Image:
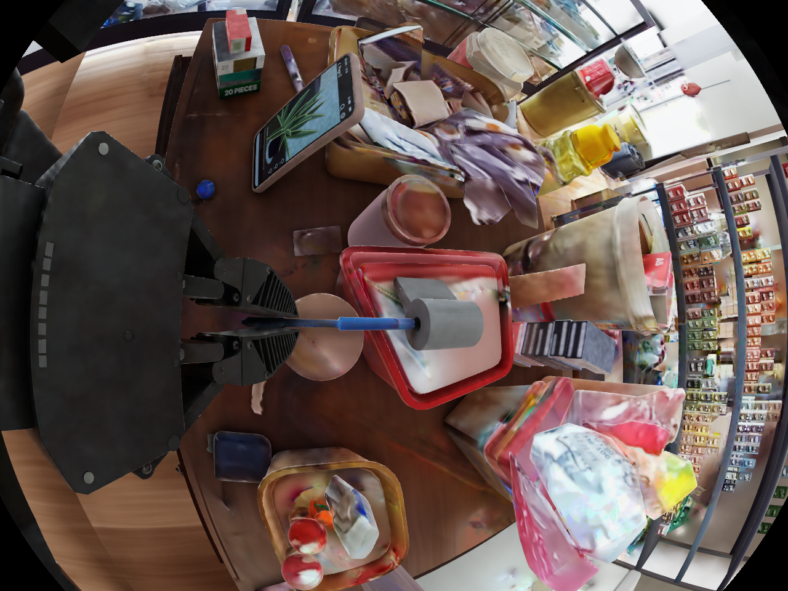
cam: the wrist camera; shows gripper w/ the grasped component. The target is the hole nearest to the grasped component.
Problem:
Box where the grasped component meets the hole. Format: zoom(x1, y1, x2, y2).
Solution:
zoom(360, 270, 460, 370)
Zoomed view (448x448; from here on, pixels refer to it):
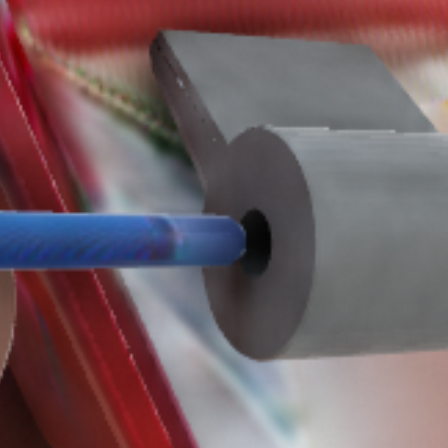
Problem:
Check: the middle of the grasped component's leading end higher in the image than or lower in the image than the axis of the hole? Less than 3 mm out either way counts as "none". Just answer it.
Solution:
none
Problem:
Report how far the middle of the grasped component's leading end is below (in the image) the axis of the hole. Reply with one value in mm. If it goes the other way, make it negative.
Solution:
0
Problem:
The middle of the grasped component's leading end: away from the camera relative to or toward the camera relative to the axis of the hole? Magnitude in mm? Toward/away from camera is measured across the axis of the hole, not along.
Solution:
away, 4 mm
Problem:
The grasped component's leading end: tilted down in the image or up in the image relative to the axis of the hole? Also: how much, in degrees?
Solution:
up, 0.1°
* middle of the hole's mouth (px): (253, 243)
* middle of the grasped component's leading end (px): (239, 240)
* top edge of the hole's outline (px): (253, 208)
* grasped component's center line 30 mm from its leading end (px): (60, 240)
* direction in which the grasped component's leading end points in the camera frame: [0.91, 0.04, 0.41]
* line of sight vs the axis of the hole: 60.3°
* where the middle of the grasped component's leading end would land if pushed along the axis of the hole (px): (241, 240)
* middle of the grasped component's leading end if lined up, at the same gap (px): (251, 243)
